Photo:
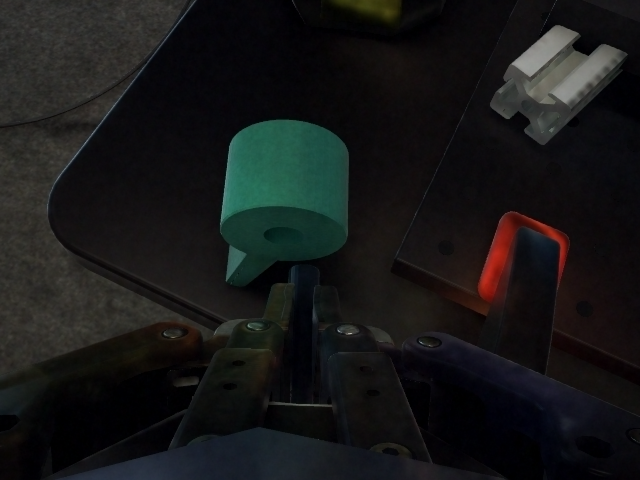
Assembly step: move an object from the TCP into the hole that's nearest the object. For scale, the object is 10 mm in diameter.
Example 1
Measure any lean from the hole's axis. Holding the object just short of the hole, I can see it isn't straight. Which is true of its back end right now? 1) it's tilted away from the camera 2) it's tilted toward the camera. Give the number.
2
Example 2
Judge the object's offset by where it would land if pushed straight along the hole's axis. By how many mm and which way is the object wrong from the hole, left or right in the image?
6.9 mm right
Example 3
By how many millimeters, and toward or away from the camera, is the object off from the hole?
19.6 mm away from the camera.
